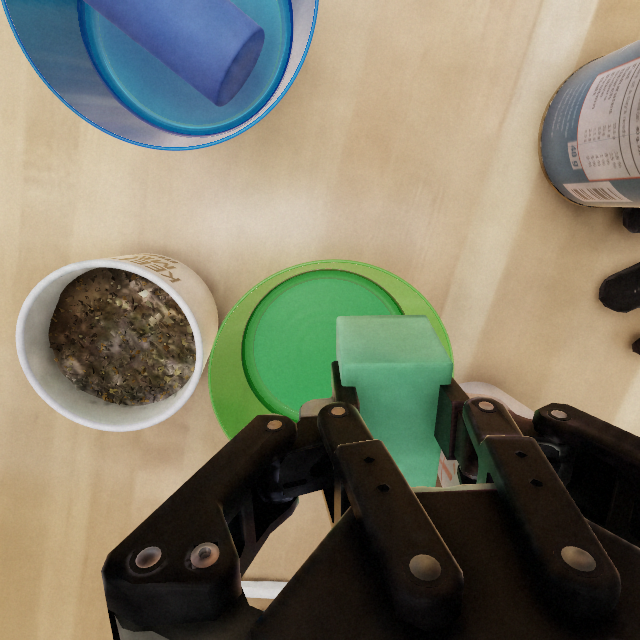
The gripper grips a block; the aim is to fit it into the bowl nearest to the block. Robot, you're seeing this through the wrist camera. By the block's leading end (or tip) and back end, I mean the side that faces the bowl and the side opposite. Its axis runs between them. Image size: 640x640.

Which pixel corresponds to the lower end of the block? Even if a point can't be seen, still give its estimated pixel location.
(377, 389)
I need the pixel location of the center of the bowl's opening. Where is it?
(332, 382)
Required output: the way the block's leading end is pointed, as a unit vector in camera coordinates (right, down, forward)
[-0.01, -0.43, 0.90]
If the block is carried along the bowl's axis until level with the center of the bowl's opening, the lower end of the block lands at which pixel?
(371, 375)
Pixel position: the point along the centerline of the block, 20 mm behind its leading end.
(383, 418)
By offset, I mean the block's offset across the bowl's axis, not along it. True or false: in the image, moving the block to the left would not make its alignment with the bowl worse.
True
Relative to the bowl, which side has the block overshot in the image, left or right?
Right
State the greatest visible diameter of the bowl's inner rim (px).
241
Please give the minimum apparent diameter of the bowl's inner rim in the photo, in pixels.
222
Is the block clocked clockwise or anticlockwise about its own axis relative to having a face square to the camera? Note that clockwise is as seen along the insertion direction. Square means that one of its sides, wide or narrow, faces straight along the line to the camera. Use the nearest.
Clockwise
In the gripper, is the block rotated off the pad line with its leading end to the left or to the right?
Right
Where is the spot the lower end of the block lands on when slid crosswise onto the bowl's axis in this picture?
(335, 397)
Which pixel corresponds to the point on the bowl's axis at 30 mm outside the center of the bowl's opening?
(337, 412)
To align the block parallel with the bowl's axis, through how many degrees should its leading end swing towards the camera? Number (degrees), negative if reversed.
-9
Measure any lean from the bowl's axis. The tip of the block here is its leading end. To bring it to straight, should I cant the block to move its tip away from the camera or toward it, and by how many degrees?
Tip away from the camera, 9°
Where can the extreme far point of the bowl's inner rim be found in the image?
(362, 482)
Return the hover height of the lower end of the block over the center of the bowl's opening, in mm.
16
